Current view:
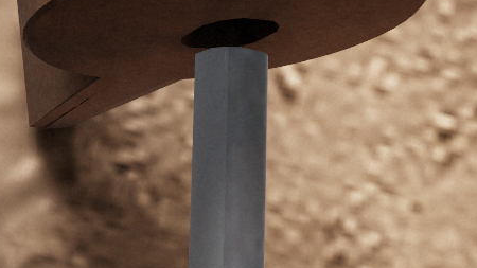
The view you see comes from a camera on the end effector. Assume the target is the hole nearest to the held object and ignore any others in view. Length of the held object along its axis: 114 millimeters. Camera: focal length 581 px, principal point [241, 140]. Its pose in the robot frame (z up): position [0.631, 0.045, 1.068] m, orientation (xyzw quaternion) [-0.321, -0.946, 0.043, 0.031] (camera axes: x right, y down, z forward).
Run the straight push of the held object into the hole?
Not yet. Swing the held object's tail end 9° right, pivoting on its leading end. Move the held object 3.3 mm closer to the camera. Then guide it straight in.
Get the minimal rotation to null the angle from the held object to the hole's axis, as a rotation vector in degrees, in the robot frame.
[0, 0, 9]
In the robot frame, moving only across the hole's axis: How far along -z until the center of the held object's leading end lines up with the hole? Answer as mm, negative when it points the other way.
-3.4
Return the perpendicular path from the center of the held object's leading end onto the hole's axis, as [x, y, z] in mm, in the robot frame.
[-0.1, 0.0, 3.4]
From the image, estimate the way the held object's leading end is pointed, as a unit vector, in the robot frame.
[-0.63, -0.78, -0.01]
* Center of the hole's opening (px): [229, 34]
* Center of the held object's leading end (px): [231, 56]
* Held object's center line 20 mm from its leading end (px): [228, 174]
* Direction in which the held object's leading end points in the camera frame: [0.02, -0.99, 0.11]
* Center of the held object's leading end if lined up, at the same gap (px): [232, 51]
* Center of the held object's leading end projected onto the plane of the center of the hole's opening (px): [229, 40]
